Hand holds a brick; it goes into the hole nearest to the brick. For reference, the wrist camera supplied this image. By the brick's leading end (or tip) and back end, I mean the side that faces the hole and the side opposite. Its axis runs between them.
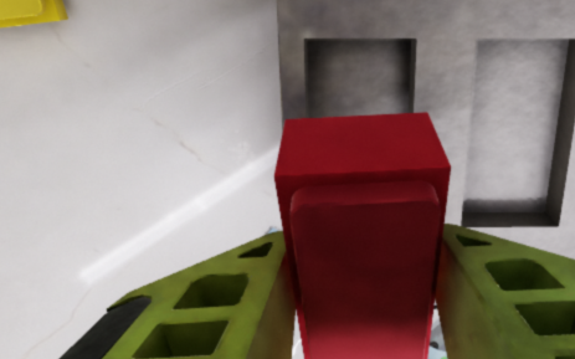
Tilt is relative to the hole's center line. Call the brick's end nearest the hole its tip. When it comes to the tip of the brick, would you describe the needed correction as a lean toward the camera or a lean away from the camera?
Away

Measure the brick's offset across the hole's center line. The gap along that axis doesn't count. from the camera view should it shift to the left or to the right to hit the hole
to the right

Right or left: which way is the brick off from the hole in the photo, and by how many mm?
Left, 2 mm

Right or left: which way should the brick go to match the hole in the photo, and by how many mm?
Right, 2 mm

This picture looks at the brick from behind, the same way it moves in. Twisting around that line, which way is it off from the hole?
Counterclockwise.

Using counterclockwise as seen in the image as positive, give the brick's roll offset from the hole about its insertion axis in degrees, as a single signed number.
2

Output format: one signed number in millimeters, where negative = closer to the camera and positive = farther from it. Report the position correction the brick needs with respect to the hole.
-10

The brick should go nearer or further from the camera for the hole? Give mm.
Nearer, 10 mm.
